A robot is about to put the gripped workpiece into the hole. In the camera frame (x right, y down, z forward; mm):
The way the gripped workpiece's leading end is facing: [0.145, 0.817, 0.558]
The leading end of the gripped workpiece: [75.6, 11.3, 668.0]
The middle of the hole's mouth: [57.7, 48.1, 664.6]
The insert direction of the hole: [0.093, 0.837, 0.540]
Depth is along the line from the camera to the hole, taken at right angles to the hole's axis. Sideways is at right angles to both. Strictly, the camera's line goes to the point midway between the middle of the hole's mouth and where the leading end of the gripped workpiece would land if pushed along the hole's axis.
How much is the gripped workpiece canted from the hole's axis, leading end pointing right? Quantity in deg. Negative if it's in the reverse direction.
3
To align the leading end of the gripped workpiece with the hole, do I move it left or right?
left
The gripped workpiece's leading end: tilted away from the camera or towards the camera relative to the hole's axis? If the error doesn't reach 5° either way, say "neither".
neither
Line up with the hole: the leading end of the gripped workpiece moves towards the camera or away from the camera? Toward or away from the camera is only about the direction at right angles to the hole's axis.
towards
